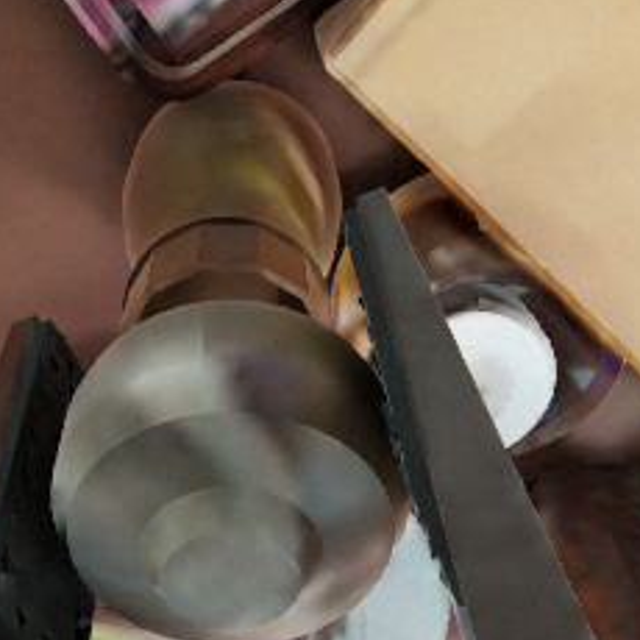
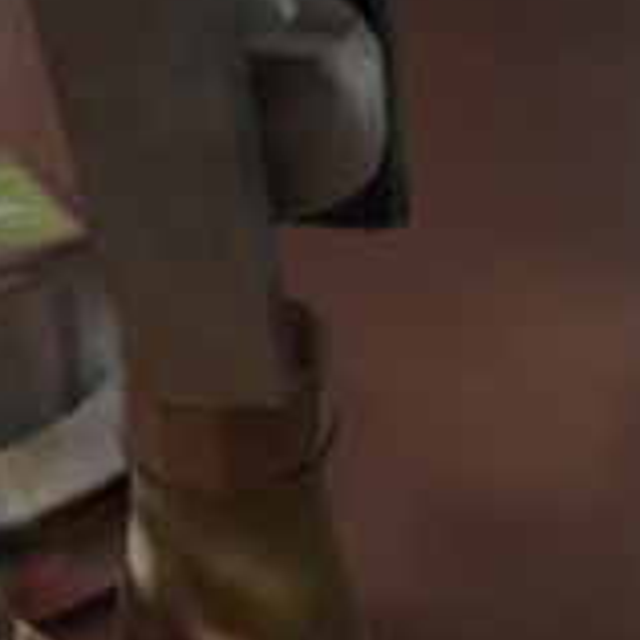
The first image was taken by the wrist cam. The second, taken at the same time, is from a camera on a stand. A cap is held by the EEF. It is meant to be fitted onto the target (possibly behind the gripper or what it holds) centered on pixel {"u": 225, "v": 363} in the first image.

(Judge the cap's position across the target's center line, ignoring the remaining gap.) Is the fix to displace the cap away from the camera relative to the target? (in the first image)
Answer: Yes
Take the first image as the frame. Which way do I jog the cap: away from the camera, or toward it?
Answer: away
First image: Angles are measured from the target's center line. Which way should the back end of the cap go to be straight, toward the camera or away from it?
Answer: Toward the camera, by 6°.
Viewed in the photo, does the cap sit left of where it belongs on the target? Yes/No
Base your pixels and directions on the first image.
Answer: No
